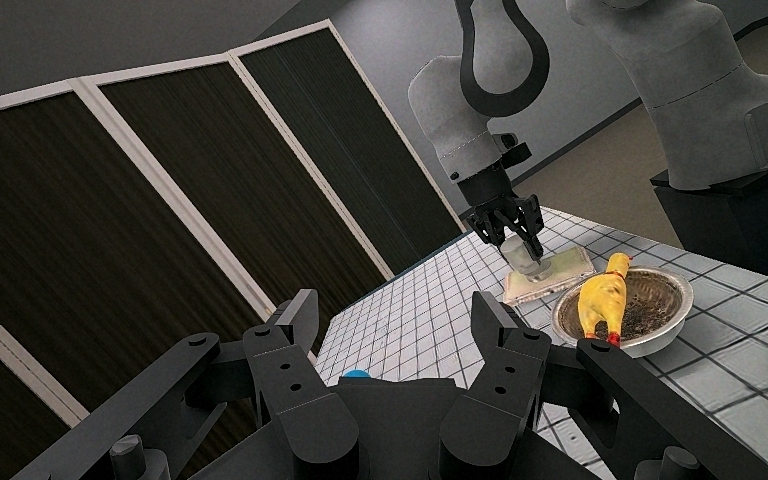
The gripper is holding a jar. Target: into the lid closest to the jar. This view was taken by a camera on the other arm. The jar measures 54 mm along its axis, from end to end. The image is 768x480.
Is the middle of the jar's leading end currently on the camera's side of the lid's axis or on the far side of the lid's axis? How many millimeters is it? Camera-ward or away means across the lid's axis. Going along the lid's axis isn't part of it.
Unclear from this view: probably between 1.0 mm to the far side and 16.0 mm to the far side. I'd look again from closer, or from another side.
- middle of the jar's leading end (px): (529, 265)
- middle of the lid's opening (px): (537, 267)
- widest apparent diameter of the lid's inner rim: 27 px
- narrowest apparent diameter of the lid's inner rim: 12 px
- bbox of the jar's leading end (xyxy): [518, 257, 541, 274]
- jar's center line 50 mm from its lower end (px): (513, 243)
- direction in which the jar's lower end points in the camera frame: [0.62, 0.76, 0.20]
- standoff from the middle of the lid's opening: 5.6 mm
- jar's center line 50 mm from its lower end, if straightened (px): (514, 242)
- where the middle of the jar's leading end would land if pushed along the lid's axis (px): (531, 268)
